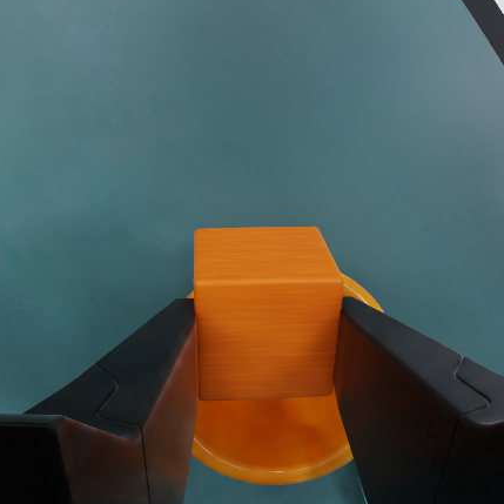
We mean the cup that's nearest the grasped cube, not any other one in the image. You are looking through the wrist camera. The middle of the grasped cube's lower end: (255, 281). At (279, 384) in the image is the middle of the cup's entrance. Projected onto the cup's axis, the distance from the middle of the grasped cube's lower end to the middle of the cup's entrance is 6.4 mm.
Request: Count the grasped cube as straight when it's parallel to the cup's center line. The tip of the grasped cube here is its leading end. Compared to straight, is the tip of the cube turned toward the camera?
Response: Yes
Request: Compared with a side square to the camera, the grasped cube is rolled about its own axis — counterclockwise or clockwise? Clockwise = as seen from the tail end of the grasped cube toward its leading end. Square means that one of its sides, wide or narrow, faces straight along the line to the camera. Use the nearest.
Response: Clockwise
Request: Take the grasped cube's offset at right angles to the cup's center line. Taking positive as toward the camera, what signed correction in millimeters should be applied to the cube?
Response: -28 mm
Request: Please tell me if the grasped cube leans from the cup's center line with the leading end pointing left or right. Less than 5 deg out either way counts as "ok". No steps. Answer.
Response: ok
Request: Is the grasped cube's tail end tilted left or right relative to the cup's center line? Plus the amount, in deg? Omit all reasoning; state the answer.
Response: Right, 2 deg
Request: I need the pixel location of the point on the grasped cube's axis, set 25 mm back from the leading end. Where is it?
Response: (268, 344)
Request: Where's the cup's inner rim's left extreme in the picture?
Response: (174, 397)
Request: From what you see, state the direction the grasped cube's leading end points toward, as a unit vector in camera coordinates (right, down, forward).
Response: [-0.04, -0.48, 0.88]
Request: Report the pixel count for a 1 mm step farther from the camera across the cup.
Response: 3.8
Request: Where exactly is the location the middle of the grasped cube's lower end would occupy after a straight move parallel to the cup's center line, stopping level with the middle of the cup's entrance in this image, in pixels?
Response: (255, 274)
